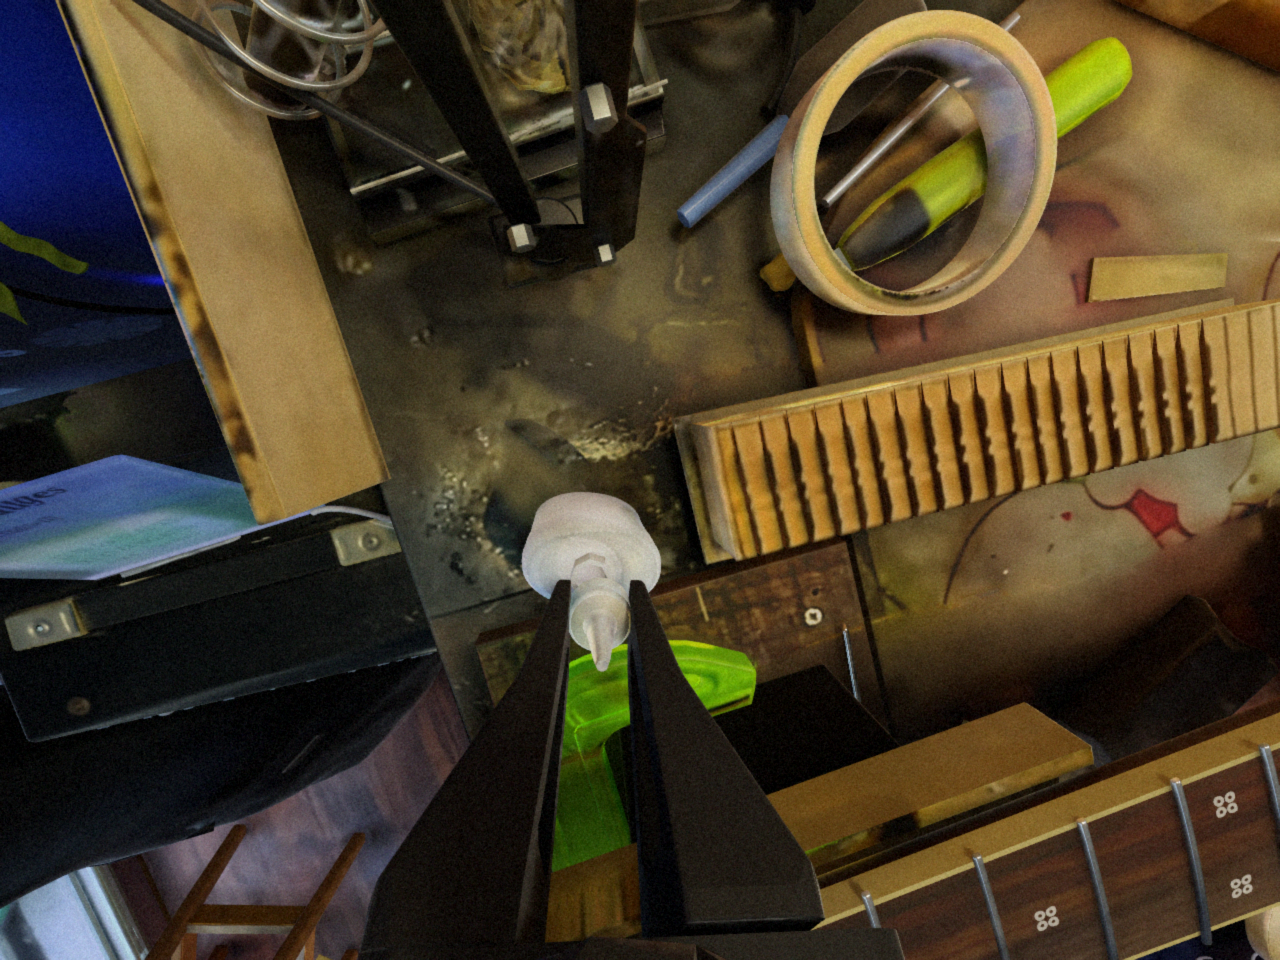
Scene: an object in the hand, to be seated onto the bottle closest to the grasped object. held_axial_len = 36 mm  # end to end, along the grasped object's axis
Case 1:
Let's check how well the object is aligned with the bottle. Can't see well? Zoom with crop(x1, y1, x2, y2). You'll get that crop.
crop(500, 530, 670, 700)
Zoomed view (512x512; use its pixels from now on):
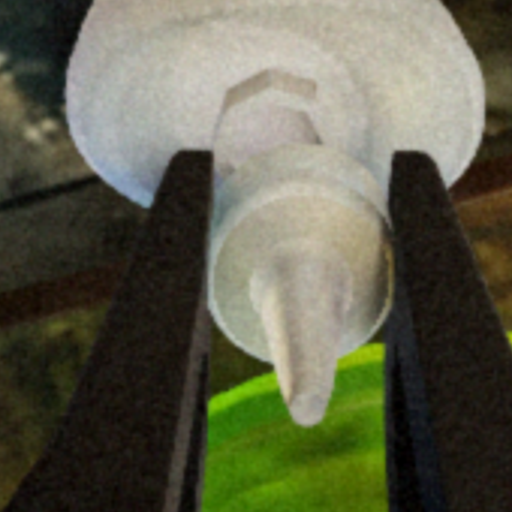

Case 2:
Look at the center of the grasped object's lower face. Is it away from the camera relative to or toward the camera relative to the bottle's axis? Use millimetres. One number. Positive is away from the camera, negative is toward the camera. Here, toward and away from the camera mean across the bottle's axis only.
3.0

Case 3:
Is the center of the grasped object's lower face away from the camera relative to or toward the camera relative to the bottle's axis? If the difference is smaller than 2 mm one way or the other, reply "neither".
away

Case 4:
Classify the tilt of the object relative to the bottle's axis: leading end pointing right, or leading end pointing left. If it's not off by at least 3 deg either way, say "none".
none

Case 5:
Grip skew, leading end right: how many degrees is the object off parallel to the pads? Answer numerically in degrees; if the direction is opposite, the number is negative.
0

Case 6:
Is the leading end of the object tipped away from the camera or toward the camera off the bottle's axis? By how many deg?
away, 1 deg

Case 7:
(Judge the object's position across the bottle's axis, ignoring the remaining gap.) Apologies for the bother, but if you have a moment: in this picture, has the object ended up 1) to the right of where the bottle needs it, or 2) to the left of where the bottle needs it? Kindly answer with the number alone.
1

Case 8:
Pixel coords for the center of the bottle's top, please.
(275, 150)

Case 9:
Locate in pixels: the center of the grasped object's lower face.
(299, 233)

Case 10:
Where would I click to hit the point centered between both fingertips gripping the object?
(301, 188)

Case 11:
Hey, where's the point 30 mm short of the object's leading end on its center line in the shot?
(306, 376)

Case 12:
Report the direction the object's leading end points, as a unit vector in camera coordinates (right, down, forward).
[-0.09, -0.12, 0.99]

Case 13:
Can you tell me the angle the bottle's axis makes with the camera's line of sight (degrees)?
17 deg

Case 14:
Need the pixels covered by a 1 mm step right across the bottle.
10.3

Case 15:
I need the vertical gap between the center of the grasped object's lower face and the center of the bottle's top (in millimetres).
15.1 mm

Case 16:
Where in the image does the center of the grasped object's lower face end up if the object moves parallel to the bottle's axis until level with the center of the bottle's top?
(295, 178)

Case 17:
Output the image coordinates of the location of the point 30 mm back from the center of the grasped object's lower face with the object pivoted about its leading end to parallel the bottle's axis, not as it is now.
(311, 381)
